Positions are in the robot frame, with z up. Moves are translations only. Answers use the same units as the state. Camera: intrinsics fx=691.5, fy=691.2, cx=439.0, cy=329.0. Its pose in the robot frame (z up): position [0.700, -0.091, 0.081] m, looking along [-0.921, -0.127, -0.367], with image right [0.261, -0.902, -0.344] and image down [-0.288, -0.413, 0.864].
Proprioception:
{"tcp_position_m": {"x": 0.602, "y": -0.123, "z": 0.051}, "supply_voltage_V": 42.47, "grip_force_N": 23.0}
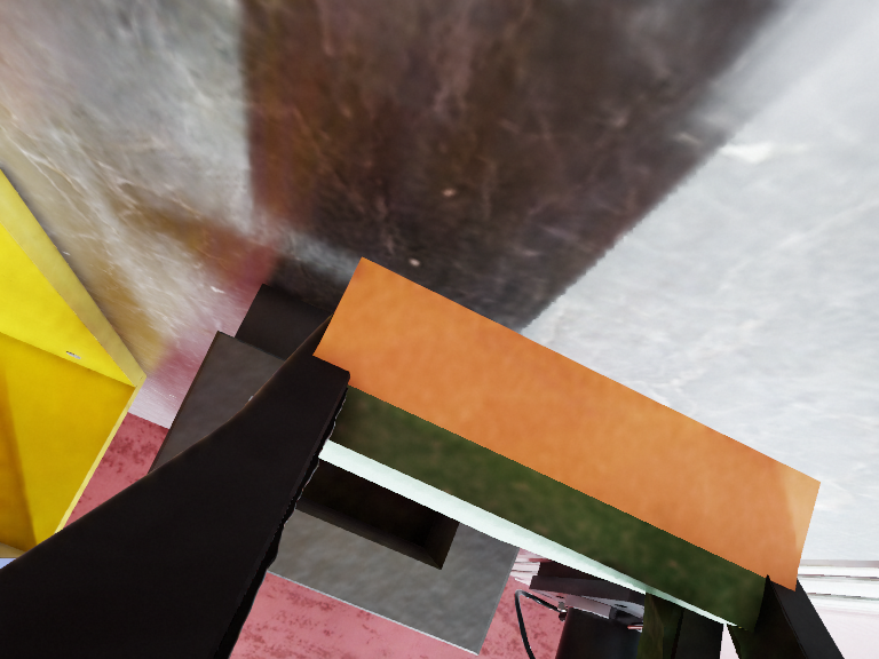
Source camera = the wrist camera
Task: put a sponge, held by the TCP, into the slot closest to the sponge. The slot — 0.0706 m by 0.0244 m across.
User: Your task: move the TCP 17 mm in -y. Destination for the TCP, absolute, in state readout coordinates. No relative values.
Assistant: {"x": 0.602, "y": -0.140, "z": 0.051}

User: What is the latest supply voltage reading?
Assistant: 42.47 V
